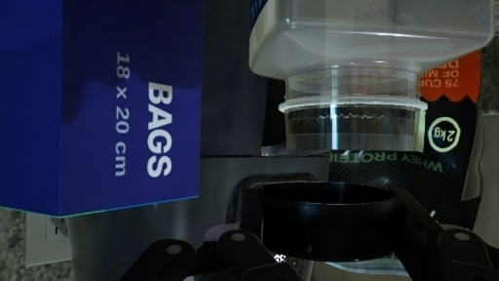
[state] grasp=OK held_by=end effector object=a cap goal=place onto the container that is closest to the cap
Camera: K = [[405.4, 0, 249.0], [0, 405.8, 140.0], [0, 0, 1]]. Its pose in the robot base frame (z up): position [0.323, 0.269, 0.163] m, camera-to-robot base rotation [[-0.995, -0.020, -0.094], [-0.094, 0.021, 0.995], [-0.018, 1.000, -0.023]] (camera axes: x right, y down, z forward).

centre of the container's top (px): [349, 150]
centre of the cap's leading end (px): [325, 191]
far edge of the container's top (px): [347, 150]
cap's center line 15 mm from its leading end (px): [324, 229]
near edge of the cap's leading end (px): [322, 204]
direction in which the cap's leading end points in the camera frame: [0.01, -1.00, -0.04]
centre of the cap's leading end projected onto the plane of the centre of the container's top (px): [325, 149]
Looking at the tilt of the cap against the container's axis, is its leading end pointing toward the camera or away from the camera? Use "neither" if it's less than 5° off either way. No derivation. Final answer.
neither
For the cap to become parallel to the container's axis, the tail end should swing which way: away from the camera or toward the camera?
toward
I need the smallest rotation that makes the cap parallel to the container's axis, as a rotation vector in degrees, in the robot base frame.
[3, 1, 0]
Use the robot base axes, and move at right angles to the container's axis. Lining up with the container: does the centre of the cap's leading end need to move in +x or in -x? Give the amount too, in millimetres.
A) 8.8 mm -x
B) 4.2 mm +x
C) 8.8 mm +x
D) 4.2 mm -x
A
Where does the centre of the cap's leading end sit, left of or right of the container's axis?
left
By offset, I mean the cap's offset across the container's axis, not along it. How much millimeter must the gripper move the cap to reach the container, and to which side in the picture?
9.1 mm to the right
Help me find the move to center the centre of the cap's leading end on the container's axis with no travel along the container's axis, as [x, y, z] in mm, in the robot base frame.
[-8.8, -2.2, 0.0]
